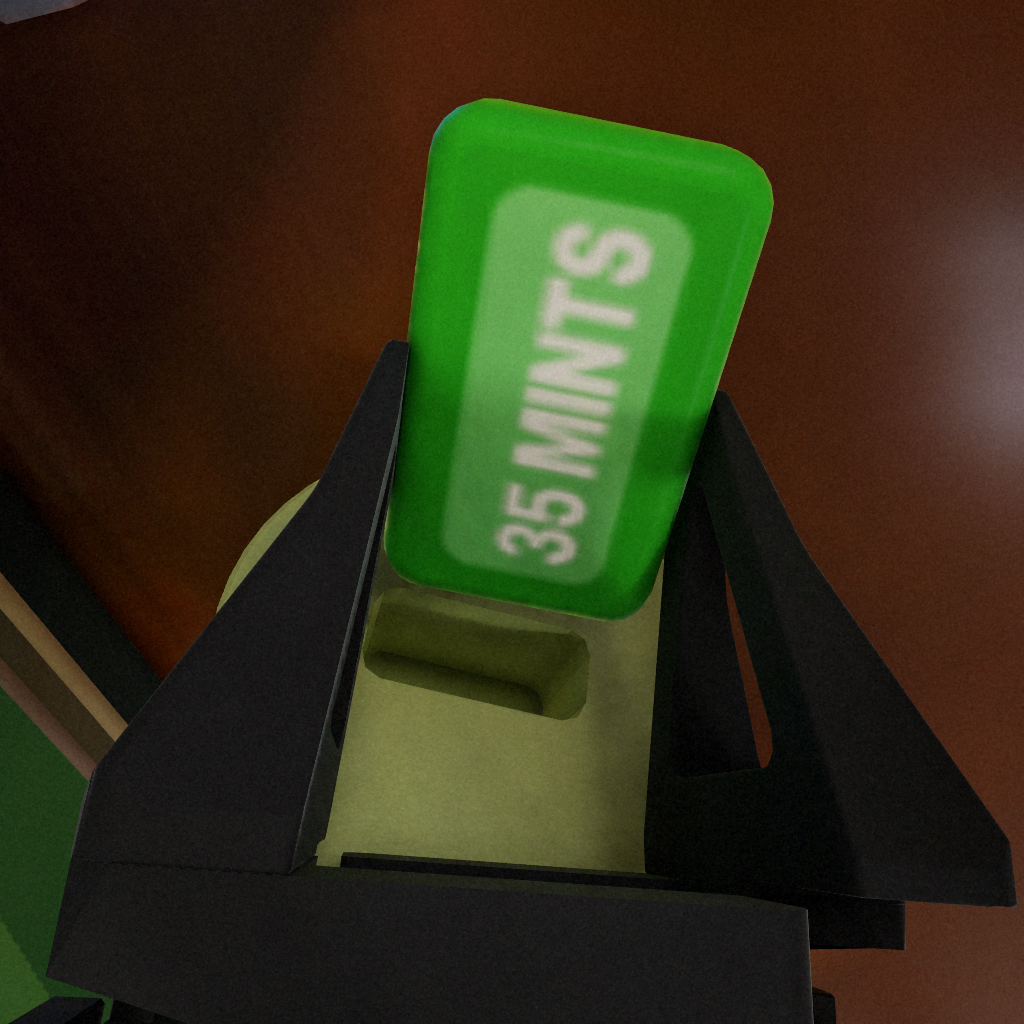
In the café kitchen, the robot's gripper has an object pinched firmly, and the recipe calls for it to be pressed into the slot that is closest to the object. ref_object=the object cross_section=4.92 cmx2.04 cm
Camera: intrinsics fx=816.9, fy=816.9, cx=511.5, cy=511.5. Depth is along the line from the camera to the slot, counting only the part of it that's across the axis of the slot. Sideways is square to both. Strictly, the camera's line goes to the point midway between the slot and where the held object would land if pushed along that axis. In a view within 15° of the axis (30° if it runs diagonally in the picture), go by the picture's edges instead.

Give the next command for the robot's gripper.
Swing the object's tail end 15 degrees right and 23 degrees towards the camera, pivoting on its leading end. Turn it 3 degrees counterclockwise, as seen from its tail end. Move the object 1.5 mm right. Then slide it straight in.
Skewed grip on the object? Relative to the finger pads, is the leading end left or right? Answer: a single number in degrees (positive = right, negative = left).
0
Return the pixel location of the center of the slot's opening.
x=480, y=652
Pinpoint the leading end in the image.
x=513, y=583
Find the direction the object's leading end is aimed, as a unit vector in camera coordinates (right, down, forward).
[-0.18, 0.86, 0.49]
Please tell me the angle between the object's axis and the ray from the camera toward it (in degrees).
56 degrees
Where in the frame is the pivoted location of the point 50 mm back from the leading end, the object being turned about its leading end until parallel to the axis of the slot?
x=606, y=421
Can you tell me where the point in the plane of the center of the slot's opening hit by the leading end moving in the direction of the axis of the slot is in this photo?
x=473, y=651
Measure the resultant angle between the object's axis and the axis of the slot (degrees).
27 degrees
